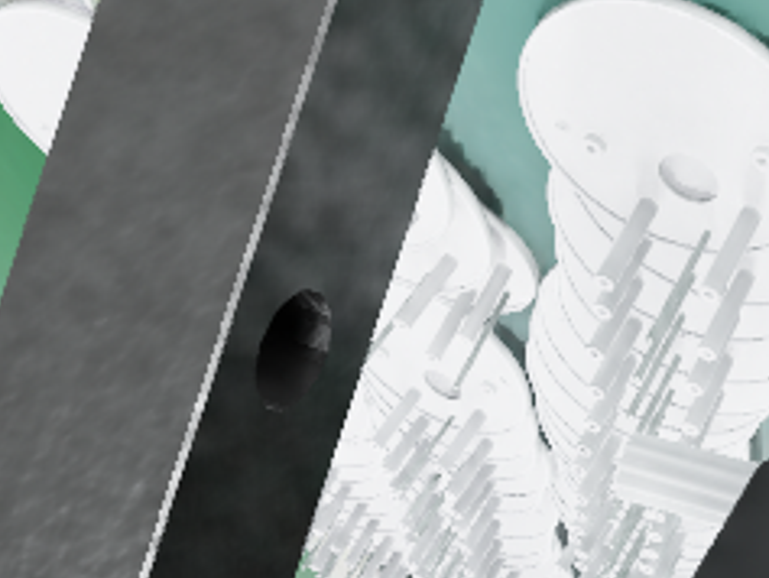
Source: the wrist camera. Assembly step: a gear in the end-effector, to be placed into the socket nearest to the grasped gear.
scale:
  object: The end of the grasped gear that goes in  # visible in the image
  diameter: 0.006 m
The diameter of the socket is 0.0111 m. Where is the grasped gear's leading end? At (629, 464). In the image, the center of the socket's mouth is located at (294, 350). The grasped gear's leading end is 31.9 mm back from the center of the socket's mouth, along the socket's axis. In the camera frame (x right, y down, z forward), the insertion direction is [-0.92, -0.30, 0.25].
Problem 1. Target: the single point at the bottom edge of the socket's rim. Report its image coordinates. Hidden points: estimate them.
(273, 410)
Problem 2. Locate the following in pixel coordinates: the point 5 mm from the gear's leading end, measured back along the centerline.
(683, 479)
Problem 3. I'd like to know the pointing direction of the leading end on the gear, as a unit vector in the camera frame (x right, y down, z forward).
[-0.94, -0.24, 0.25]
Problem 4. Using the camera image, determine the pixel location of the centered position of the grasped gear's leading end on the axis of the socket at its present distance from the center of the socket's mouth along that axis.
(618, 461)
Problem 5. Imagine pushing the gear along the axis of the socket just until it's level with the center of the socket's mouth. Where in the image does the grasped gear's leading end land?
(312, 356)
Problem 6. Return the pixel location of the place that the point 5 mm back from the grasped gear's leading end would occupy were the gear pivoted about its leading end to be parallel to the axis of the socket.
(682, 482)
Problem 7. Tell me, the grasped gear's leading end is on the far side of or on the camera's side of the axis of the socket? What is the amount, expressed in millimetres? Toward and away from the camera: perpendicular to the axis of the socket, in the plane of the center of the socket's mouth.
3 mm to the far side
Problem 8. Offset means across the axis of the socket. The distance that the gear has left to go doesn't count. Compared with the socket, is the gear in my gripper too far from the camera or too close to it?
It's too far from the camera.
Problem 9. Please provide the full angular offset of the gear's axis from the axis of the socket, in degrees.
3
